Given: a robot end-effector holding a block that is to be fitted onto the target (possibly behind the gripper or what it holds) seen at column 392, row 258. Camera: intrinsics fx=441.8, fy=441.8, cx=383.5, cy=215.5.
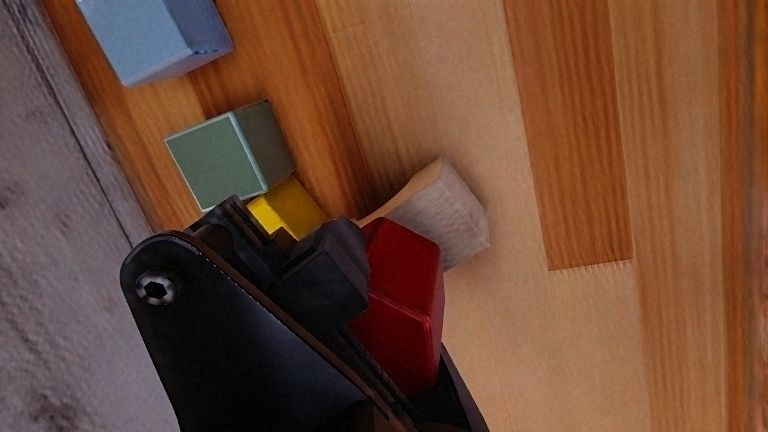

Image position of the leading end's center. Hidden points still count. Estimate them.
(386, 273)

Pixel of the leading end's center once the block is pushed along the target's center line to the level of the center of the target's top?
(390, 262)

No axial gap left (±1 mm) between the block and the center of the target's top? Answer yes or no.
no

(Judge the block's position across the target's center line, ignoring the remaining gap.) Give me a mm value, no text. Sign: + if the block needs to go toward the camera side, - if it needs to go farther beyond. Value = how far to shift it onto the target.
2

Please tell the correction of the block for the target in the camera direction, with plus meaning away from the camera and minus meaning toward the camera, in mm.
-2 mm
